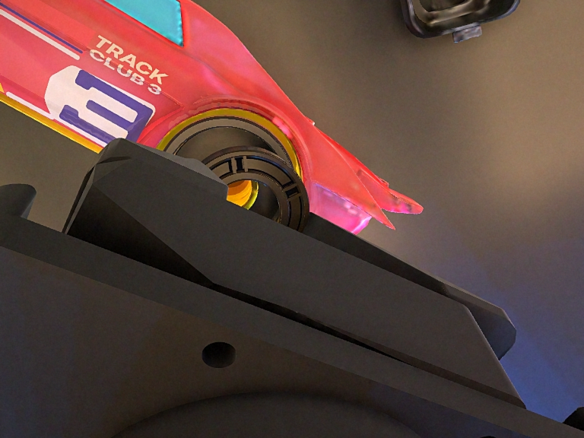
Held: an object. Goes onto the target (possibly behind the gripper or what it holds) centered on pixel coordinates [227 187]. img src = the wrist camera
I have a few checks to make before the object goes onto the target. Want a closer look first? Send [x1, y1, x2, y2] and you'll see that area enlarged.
[150, 100, 330, 280]
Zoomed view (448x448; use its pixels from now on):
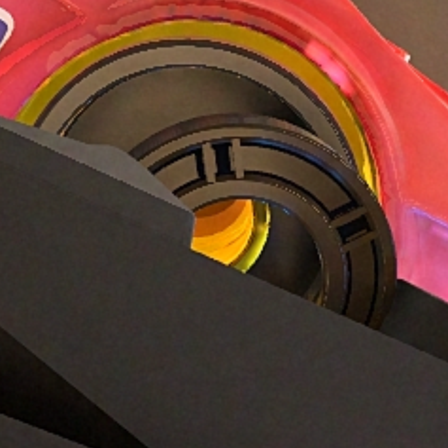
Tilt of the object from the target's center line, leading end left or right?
left
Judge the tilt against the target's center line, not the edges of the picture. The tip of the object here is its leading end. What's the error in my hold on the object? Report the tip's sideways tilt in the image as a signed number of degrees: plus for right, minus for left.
-6.0°
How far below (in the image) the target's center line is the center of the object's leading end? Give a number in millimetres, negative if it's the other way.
4
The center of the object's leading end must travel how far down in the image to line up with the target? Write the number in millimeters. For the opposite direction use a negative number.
-4
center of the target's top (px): (193, 218)
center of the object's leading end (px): (231, 264)
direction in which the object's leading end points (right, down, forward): [-0.20, -0.31, 0.93]
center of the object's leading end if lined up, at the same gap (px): (192, 235)
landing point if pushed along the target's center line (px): (230, 246)
